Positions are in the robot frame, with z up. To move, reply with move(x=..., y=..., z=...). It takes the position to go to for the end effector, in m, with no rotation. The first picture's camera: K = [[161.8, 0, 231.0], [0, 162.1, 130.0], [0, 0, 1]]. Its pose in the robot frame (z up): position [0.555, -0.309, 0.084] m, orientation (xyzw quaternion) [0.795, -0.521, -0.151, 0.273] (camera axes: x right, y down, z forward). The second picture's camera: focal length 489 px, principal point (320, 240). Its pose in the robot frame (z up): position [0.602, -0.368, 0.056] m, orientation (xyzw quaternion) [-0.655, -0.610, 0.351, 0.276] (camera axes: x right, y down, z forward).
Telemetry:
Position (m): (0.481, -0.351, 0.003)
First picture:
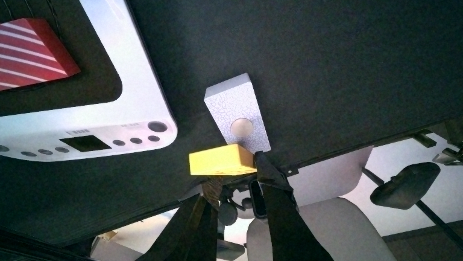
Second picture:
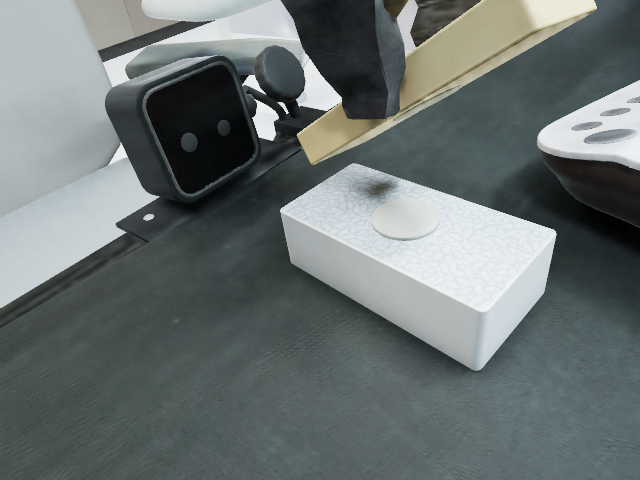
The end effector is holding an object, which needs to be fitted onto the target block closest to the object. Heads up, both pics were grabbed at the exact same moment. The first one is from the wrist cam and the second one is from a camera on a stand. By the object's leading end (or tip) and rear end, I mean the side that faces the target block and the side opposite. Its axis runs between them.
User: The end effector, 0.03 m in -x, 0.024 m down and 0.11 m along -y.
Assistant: move(x=0.451, y=-0.461, z=-0.021)
